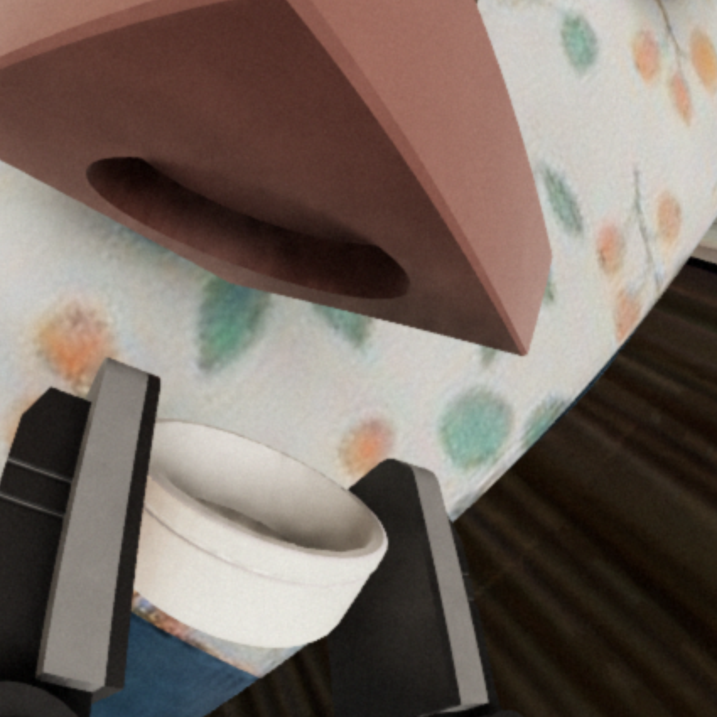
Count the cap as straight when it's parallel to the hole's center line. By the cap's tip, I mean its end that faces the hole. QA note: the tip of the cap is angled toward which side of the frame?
Right

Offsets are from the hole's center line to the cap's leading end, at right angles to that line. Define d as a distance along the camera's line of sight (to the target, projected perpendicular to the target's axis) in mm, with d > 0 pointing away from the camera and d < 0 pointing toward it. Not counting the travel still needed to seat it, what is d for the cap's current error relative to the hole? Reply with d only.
3.9

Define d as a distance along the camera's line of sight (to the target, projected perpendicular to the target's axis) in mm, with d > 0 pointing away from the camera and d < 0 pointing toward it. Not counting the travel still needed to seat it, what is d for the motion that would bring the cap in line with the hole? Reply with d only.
-3.9

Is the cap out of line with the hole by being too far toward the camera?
No

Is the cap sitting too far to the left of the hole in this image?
No

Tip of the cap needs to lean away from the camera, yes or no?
Yes

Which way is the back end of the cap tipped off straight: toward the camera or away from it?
The back end is tipped away from the camera.

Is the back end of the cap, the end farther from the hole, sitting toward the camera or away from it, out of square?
Away from it
